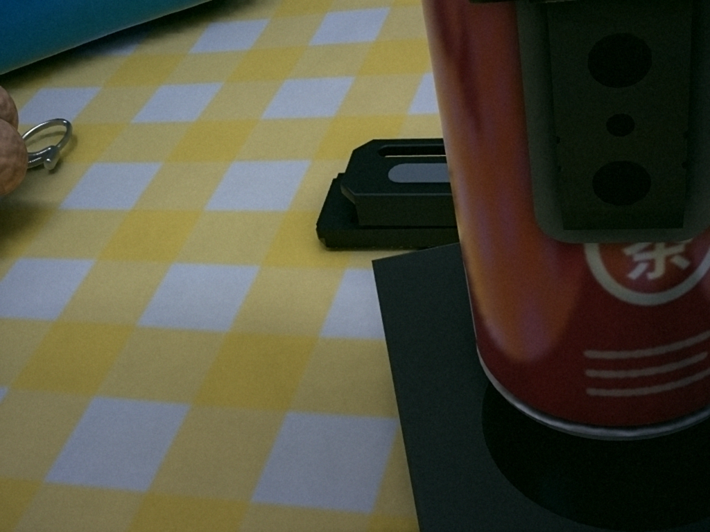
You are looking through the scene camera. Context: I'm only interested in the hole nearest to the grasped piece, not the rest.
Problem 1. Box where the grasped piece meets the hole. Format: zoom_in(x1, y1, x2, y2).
zoom_in(290, 112, 710, 532)
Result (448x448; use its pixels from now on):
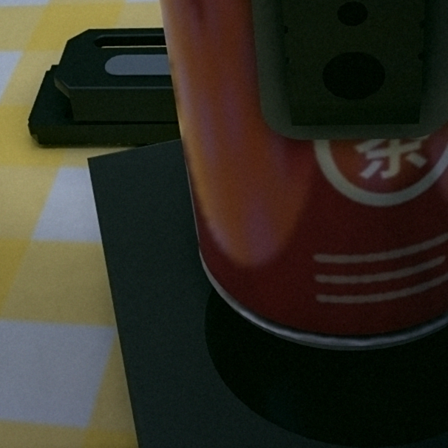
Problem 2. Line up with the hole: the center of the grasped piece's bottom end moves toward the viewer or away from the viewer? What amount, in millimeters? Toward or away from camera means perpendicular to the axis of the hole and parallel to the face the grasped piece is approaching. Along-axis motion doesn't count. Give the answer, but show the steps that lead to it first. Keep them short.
Leading end at (345,239), hole at (355,318)
Gap along the axis ≈ 7.8 mm
Pushed straight in, it lands at (345,270)
Its miss has a component of 47.9 px away from the viewer
Scale that way ≈ 4.27 px/mm
Offset = 47.9 / 4.27 = 11.2 mm
So: toward, 11.2 mm
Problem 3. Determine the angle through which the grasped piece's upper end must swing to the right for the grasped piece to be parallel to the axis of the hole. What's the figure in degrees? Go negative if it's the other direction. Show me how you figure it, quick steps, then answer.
Leading end at (345,239)
20 mm back along its center line: (342,152)
If it were straight, that would be at (343,151)
The difference has a component of 1.3 px to the left
At about 6.38 px/mm, that's 1.3 / 6.38 = 0.2 mm
Its upper end leans asin(0.2 / 20) = 1° that way, so its leading end points to the right
So: 1
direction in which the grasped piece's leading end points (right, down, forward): [0.19, 0.75, 0.63]
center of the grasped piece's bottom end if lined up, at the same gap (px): (354,287)
